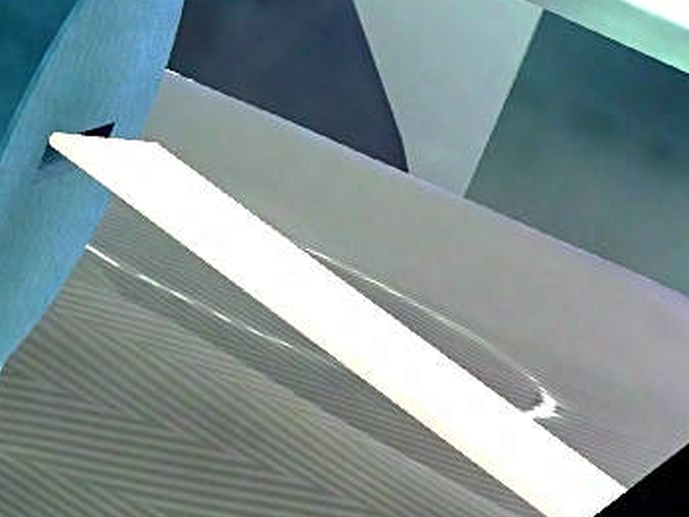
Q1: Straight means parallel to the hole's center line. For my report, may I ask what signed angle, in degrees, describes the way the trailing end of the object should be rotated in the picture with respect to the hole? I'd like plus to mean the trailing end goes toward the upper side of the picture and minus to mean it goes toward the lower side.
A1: +11°
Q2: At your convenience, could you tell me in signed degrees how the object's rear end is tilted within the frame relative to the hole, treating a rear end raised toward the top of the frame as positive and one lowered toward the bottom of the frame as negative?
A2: -11°
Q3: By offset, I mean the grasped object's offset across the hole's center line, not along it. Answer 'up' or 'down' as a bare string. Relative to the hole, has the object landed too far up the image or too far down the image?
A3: up
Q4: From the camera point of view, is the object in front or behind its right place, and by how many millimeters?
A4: In front, 4.4 mm
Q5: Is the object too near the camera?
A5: Yes
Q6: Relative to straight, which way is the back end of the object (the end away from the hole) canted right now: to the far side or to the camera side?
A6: Camera side
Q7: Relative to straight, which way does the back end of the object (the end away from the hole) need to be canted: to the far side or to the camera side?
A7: Far side
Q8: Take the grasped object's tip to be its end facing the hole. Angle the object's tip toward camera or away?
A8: toward
